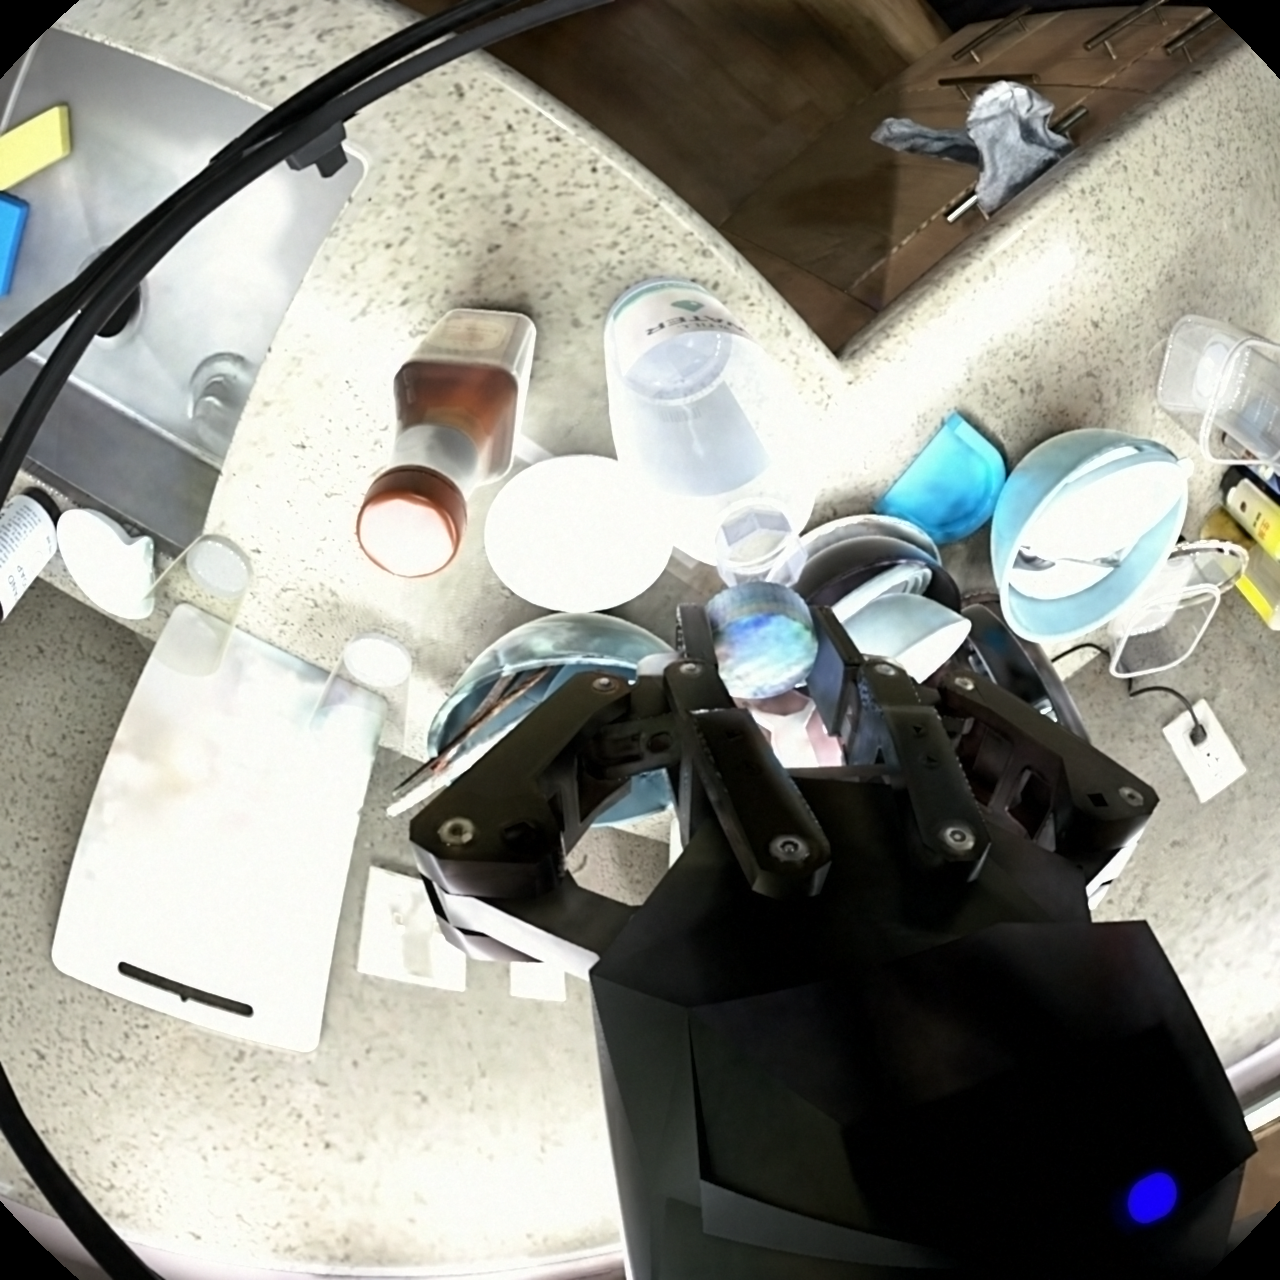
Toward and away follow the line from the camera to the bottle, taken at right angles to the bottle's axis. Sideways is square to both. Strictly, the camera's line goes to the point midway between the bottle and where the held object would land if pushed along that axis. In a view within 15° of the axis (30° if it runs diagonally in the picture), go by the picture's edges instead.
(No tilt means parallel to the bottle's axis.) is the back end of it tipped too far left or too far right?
left
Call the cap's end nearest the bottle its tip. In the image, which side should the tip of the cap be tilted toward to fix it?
Left
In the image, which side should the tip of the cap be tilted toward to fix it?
Left
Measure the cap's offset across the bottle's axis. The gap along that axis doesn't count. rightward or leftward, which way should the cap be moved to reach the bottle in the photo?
rightward
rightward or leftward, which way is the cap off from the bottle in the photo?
leftward
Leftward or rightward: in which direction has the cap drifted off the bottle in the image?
Leftward
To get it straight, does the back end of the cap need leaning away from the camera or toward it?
Away from the camera
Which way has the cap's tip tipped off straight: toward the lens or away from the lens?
Away from the lens, by 6°.
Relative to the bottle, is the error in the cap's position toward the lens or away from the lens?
Away from the lens
